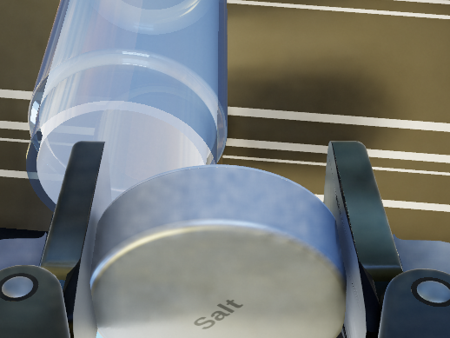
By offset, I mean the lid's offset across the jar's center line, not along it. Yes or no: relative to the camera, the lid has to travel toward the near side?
No
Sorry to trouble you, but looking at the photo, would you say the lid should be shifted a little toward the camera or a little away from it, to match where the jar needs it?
away
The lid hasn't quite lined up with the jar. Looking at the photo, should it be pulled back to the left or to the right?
It should be pulled back to the left.
